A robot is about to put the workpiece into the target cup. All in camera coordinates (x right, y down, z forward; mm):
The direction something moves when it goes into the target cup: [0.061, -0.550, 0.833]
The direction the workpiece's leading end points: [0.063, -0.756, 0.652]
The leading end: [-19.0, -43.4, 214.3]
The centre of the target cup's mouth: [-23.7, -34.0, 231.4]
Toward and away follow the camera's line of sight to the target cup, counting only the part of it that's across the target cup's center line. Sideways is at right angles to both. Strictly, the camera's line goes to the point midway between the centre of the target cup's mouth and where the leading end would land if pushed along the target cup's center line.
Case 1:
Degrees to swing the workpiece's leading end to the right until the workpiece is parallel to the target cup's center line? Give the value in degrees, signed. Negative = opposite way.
5
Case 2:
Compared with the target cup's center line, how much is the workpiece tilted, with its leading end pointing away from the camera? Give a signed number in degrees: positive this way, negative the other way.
-15
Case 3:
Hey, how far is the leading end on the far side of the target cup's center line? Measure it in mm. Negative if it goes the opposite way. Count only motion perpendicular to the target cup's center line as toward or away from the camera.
-18.0
